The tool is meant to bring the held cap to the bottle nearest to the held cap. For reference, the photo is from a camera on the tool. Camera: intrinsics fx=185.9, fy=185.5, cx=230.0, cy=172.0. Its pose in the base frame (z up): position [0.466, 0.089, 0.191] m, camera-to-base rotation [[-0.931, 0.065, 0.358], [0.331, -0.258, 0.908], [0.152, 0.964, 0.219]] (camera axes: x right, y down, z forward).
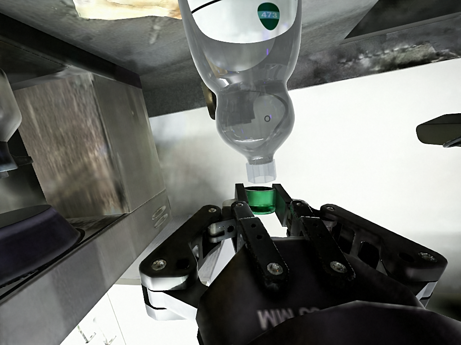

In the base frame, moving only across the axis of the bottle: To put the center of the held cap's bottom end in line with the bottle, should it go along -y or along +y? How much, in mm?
Unclear from this view: somewhere between 8.0 mm -y and 4.0 mm +y. I'd look again from closer, or from another side.

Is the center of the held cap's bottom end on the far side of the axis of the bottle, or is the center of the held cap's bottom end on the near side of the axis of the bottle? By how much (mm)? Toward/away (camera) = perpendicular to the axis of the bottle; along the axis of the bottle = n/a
Unclear from this view: probably between 11.0 mm to the near side and 2.0 mm to the far side. I'd look again from closer, or from another side.

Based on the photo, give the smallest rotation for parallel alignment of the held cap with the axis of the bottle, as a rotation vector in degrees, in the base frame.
[-12, -5, 0]

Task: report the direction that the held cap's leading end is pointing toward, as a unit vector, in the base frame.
[-0.08, 0.21, -0.98]

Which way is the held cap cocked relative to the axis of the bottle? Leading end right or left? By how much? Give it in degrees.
right, 7 degrees

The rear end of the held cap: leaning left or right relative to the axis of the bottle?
left

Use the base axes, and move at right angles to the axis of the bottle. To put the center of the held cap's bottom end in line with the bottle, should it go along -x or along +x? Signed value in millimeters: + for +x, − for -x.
-4.3

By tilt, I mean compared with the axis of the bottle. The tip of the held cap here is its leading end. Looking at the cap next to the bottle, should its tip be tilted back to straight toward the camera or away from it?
Its tip should be tilted back toward the camera.

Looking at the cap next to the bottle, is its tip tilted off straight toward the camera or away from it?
Its tip is tilted off away from the camera.

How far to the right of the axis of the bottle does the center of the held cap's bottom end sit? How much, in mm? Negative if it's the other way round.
-4.3

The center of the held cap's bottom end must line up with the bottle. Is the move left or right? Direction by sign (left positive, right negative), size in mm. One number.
-4.3

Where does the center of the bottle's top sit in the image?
x=262, y=179

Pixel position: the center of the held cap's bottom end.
x=258, y=188

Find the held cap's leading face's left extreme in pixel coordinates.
x=241, y=188

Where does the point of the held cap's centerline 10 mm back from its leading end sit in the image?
x=258, y=199

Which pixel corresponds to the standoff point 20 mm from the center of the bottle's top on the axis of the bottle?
x=264, y=200

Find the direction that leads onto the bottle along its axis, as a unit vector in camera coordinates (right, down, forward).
[-0.15, -0.96, -0.22]

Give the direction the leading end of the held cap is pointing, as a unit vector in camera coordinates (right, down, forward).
[-0.01, -1.00, -0.05]

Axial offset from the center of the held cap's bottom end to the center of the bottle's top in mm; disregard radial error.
8.1 mm
